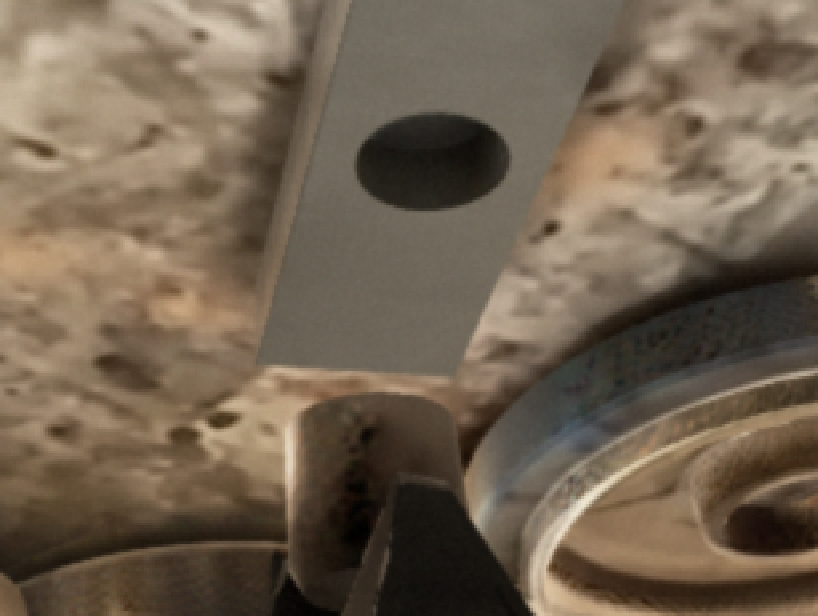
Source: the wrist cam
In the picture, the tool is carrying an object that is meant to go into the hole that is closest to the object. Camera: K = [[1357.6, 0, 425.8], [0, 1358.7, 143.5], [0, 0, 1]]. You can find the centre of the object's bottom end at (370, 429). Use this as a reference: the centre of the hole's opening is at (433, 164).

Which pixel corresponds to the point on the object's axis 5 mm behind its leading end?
(373, 476)
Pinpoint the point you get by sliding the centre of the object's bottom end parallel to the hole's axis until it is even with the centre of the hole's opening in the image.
(353, 171)
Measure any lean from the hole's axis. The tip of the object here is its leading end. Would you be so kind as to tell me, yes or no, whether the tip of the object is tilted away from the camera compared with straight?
No
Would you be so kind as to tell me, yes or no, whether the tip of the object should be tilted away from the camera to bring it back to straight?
Yes
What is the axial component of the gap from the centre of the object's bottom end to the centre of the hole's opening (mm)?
34.9 mm
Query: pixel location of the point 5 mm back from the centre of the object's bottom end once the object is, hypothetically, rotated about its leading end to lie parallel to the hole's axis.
(373, 473)
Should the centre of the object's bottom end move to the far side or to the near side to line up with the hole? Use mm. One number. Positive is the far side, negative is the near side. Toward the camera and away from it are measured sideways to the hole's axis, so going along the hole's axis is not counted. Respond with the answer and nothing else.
0.0
